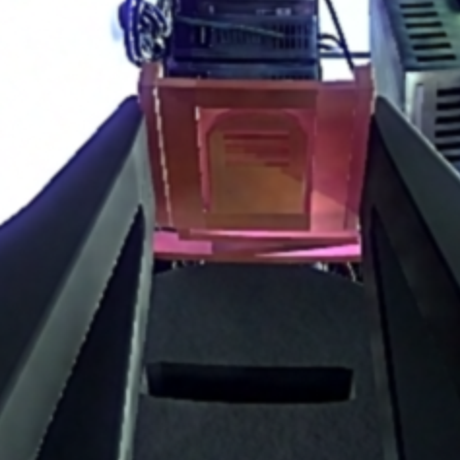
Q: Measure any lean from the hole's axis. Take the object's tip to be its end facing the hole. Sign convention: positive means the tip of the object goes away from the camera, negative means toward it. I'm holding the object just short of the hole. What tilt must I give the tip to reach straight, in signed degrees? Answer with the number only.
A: -11
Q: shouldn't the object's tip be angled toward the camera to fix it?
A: yes
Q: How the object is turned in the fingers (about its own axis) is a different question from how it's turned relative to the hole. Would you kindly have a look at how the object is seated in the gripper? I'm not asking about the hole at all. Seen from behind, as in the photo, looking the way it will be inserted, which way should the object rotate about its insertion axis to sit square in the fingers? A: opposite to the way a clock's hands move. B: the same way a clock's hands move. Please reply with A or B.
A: A
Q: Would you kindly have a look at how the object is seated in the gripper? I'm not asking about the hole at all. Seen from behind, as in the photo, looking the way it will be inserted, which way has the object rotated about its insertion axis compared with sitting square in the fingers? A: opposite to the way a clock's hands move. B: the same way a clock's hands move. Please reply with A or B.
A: B
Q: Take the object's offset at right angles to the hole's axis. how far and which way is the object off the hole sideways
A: 2 mm right
